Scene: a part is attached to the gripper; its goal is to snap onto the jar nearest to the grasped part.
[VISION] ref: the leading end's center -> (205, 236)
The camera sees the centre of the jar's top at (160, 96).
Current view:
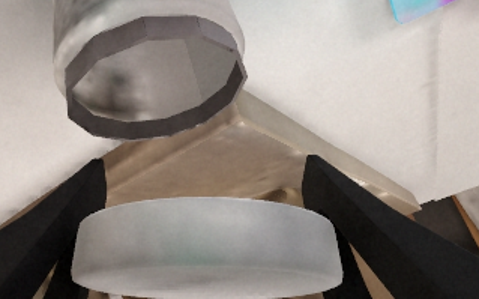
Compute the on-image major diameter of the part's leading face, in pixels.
254 px
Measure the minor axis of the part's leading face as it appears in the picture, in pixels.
63 px
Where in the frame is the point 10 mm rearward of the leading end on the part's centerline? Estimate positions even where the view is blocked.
(205, 283)
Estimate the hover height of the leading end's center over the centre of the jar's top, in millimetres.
39.3 mm
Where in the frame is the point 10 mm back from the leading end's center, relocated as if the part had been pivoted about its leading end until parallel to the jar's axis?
(216, 281)
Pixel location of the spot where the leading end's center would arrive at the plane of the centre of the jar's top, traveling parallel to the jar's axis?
(173, 102)
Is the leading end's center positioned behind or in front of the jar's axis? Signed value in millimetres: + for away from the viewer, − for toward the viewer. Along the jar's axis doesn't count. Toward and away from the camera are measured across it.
+5.0
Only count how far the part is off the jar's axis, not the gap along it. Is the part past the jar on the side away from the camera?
Yes
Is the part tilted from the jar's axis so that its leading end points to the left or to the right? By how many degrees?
right, 14°
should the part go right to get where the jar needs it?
no
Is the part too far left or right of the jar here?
right
